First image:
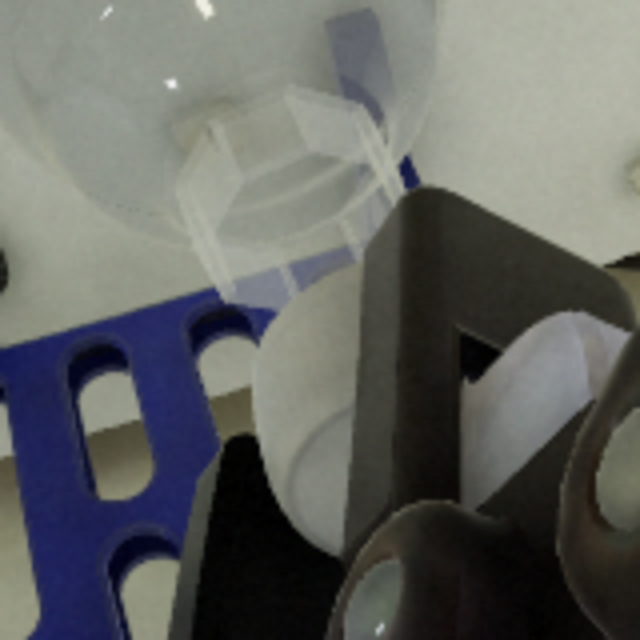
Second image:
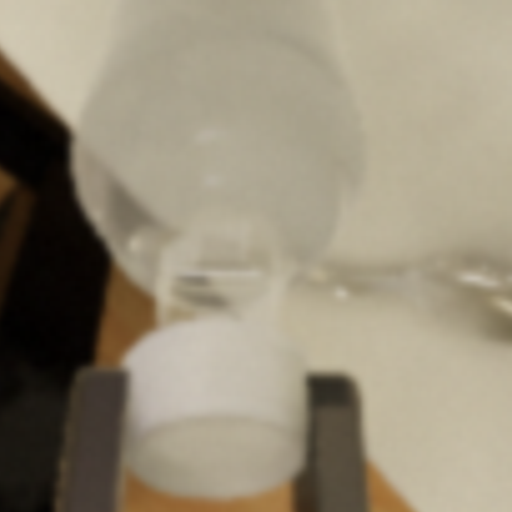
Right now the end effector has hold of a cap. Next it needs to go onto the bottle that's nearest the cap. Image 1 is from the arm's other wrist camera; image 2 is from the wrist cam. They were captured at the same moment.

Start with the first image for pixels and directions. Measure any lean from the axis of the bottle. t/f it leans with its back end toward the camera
true

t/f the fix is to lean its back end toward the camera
false

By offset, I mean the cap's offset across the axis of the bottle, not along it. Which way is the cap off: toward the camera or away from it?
Away from the camera, 3 mm.

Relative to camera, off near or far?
Far
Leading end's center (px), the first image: (409, 372)
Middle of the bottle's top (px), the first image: (307, 232)
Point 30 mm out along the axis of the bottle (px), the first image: (413, 468)
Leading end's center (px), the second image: (218, 372)
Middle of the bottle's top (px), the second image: (220, 306)
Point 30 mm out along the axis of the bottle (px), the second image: (217, 458)
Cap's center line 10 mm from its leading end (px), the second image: (217, 438)
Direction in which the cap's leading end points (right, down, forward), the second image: [-0.03, -0.64, 0.76]
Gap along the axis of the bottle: 19 mm
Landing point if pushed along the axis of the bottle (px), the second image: (219, 286)
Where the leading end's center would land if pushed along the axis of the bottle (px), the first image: (344, 238)

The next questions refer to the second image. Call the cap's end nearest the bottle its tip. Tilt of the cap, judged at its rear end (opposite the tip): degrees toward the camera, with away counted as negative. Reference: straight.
-13°
